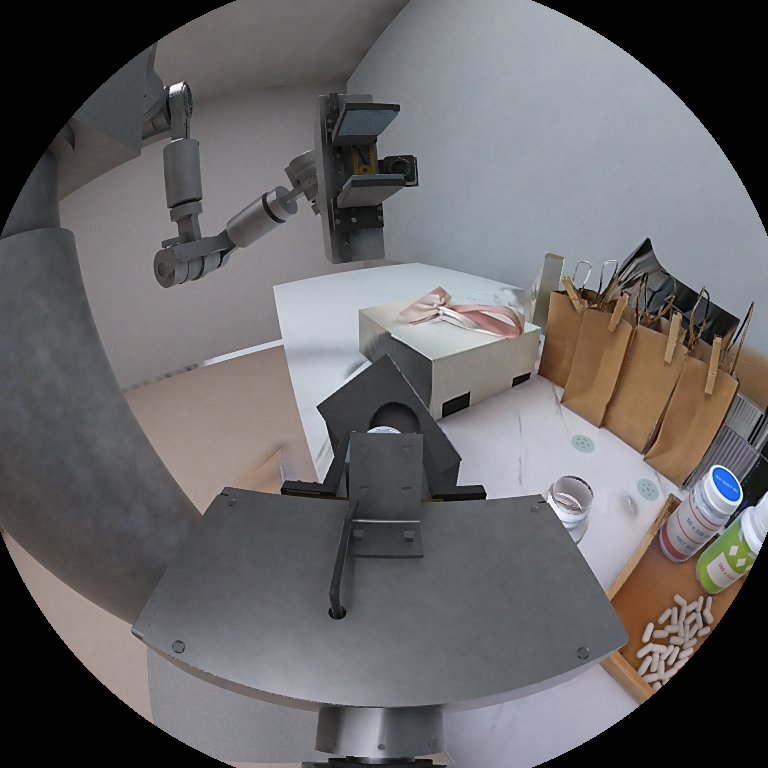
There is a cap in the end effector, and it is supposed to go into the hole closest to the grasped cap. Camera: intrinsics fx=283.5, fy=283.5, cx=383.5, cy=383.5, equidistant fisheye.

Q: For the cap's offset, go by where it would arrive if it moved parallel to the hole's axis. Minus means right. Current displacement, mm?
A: 5 mm
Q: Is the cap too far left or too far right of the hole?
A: left
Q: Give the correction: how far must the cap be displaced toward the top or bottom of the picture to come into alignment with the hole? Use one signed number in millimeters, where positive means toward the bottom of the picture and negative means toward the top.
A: -16 mm
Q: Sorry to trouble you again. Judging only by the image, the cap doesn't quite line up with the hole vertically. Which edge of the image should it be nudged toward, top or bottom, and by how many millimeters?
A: Top, 16 mm
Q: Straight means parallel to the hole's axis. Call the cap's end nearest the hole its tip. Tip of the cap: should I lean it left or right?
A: Right.
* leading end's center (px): (383, 452)
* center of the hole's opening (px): (393, 428)
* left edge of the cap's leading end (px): (357, 452)
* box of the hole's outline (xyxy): [368, 402, 420, 453]
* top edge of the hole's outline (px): (394, 402)
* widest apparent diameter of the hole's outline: 52 px
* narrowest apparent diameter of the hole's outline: 51 px
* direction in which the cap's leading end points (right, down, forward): [-0.01, 0.00, 1.00]
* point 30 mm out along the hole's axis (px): (387, 434)
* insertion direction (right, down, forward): [0.18, 0.01, 0.98]
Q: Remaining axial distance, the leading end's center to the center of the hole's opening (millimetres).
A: Hard to tell from nearly end-on: probably 5 to 28 mm. A side view would help.
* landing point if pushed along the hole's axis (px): (387, 447)
